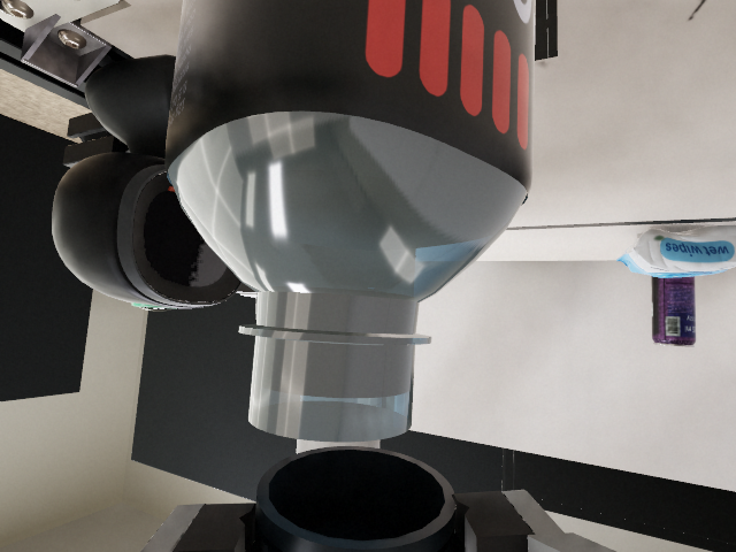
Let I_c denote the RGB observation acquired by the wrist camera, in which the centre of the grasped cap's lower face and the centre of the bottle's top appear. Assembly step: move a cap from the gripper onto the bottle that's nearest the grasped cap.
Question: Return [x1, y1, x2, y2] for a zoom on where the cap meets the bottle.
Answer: [170, 132, 590, 552]
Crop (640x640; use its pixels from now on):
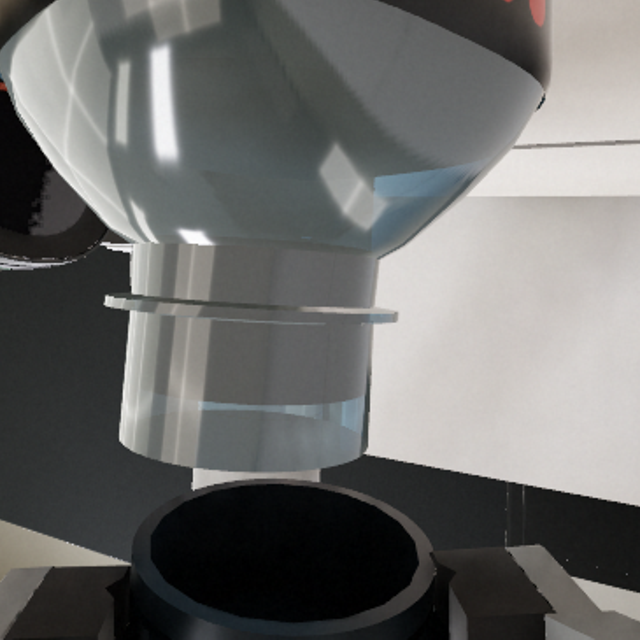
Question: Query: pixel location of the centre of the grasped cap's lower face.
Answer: (284, 537)
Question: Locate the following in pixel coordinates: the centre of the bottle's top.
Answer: (245, 435)
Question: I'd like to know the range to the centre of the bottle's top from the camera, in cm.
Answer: 8.9 cm
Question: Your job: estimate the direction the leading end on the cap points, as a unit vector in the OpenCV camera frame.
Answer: [0.06, -1.00, 0.00]
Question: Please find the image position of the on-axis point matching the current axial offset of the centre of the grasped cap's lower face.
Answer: (238, 536)
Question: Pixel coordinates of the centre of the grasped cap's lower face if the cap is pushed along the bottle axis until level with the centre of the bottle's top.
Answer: (291, 437)
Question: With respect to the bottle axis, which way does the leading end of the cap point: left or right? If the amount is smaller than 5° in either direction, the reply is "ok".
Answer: ok
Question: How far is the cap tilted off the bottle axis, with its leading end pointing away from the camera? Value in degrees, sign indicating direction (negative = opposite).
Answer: -6
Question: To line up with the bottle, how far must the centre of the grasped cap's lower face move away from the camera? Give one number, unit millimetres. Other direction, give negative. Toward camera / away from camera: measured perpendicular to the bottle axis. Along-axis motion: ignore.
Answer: -0.2
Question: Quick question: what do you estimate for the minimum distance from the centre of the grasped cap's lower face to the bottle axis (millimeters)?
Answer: 6.1 mm
